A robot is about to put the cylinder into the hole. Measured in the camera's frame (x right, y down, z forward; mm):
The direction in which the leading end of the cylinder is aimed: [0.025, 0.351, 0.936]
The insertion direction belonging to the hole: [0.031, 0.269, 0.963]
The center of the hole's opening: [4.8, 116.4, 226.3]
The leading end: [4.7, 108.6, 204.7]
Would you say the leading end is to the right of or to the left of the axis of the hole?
right

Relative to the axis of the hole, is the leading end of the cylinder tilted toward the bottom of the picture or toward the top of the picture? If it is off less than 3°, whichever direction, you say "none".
down

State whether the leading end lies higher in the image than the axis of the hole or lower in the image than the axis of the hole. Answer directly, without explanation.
higher
